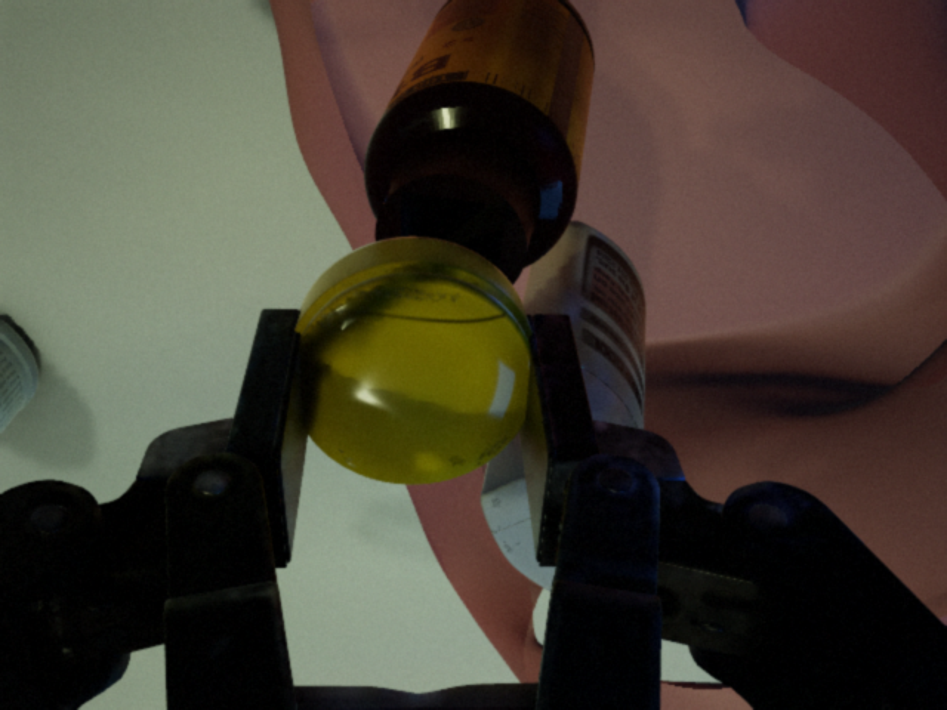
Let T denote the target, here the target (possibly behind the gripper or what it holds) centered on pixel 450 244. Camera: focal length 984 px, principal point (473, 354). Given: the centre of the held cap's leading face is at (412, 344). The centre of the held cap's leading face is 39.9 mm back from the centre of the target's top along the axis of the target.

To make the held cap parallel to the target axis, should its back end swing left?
yes

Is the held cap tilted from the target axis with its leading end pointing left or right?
left

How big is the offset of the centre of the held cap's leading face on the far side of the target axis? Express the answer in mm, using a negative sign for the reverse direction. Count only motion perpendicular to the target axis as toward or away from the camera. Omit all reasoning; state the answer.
-3.8

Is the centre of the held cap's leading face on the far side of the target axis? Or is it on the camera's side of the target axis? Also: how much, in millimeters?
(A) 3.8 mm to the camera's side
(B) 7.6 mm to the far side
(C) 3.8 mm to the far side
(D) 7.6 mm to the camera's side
A

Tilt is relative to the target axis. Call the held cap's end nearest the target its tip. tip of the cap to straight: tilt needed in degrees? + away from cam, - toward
-10°

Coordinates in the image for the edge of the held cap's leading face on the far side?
(386, 437)

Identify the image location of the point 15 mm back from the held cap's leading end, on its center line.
(414, 391)

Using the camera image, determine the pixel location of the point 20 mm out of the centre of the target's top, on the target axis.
(432, 298)

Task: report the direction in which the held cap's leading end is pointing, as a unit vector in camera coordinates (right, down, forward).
[-0.07, -0.51, 0.86]

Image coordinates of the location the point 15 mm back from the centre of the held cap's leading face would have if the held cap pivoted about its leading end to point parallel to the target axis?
(394, 399)

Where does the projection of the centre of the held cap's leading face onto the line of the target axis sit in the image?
(412, 361)

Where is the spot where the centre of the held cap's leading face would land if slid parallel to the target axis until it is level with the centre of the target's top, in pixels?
(451, 227)

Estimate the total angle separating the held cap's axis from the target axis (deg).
14 degrees
